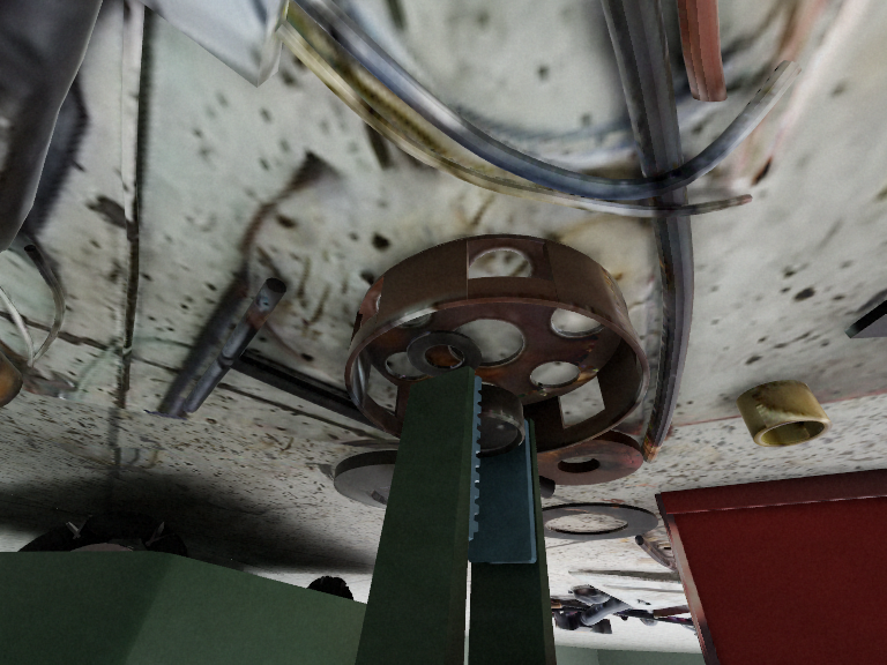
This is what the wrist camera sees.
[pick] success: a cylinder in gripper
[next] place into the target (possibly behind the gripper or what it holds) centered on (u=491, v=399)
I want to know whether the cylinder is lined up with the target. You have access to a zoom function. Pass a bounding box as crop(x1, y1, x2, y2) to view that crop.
crop(270, 70, 770, 570)
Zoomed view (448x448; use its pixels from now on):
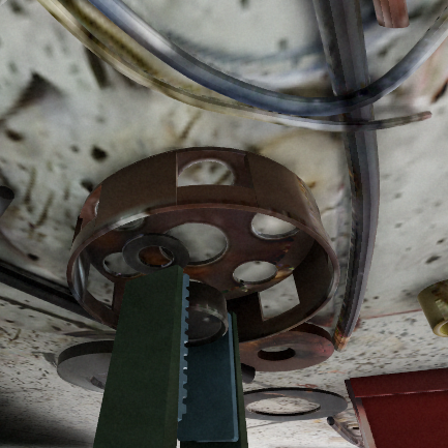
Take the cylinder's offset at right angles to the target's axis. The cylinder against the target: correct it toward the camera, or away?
toward the camera
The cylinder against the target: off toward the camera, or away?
away
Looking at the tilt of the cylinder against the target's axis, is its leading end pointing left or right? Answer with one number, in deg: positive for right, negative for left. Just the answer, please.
0
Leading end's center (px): (183, 302)
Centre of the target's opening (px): (198, 294)
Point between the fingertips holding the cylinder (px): (183, 301)
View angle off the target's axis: 60°
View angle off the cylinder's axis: 61°
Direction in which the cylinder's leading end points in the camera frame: [0.05, -0.76, 0.65]
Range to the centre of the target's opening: 13.3 cm
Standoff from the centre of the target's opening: 1 mm
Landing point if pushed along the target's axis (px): (183, 300)
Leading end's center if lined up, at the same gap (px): (198, 296)
